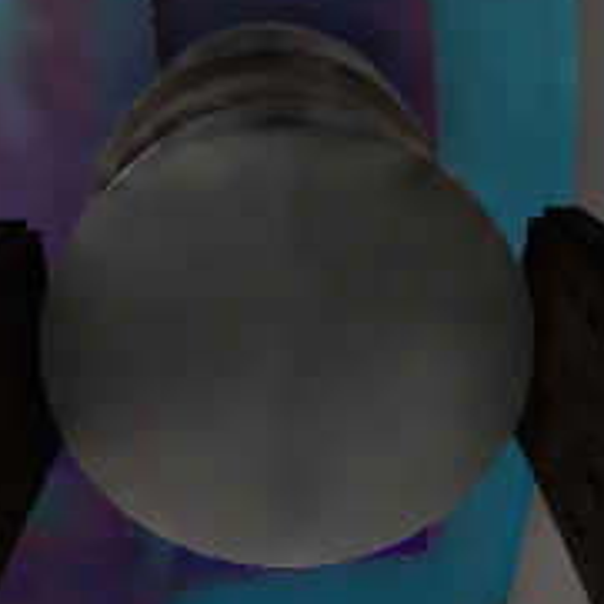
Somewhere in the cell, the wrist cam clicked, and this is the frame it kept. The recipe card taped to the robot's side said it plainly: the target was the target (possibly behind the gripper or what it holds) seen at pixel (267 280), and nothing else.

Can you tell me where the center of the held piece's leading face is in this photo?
[286, 316]
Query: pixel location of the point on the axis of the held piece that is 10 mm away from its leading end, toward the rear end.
[286, 355]
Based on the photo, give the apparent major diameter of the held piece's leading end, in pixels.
424
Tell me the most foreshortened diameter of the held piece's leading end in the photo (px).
390
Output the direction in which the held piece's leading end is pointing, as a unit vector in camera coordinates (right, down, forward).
[0.05, -0.31, 0.95]
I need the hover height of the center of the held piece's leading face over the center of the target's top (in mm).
4.9
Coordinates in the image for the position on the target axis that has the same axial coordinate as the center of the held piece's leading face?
[267, 299]
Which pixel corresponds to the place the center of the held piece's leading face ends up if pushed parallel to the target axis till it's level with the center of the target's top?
[286, 297]
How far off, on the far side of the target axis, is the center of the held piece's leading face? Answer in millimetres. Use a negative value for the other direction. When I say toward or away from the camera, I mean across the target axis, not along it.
2.2
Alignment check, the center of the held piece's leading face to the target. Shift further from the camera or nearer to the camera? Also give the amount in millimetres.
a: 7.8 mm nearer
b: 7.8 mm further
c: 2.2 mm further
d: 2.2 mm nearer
d
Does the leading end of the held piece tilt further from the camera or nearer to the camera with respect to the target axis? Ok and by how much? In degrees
4.4 degrees further
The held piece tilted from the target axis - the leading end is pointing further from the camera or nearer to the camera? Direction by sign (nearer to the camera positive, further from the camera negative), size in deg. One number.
-4.4
